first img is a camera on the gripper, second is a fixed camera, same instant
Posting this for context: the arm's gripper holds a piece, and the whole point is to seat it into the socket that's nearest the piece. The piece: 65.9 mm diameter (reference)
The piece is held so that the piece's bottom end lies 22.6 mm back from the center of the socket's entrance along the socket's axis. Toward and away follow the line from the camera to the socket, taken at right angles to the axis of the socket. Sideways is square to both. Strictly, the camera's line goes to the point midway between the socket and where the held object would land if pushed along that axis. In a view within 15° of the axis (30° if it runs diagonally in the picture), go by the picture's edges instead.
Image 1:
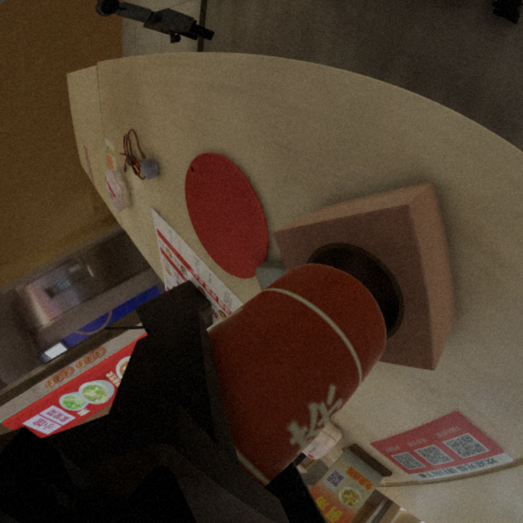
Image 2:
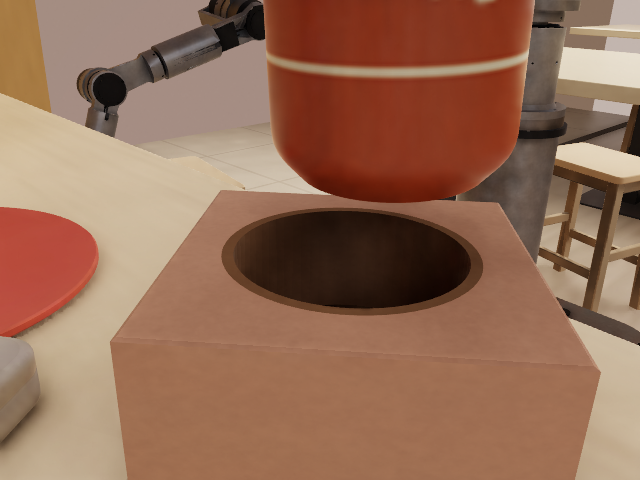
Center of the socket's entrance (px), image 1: (350, 297)
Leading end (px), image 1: (340, 308)
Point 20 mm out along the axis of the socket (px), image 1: (332, 314)
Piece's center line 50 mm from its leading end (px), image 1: (276, 371)
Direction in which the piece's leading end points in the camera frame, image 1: [0.72, -0.48, 0.51]
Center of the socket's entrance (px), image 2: (351, 251)
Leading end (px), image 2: (390, 169)
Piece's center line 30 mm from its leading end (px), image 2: (394, 59)
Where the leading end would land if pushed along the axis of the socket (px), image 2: (385, 243)
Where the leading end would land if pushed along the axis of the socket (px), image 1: (360, 287)

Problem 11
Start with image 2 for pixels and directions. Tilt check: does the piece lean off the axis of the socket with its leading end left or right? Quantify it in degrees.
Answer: Right, 2°

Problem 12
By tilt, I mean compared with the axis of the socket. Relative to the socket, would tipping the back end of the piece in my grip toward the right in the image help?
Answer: Yes

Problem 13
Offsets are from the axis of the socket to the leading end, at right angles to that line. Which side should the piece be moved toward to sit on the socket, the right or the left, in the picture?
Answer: left

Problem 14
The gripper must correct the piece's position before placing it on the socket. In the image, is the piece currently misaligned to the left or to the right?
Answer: To the right

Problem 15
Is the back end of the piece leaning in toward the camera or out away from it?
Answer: toward

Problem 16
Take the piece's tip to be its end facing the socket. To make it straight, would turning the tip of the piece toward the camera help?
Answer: Yes

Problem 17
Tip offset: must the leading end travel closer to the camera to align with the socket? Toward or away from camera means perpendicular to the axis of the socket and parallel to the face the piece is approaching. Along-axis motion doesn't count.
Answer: Yes

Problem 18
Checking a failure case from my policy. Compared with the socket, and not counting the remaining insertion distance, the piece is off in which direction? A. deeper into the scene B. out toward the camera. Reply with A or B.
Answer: A

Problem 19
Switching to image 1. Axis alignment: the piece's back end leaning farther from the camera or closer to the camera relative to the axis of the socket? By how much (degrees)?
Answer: Farther, 4°

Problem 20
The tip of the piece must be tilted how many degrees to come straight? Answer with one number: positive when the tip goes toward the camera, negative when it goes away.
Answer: -4°
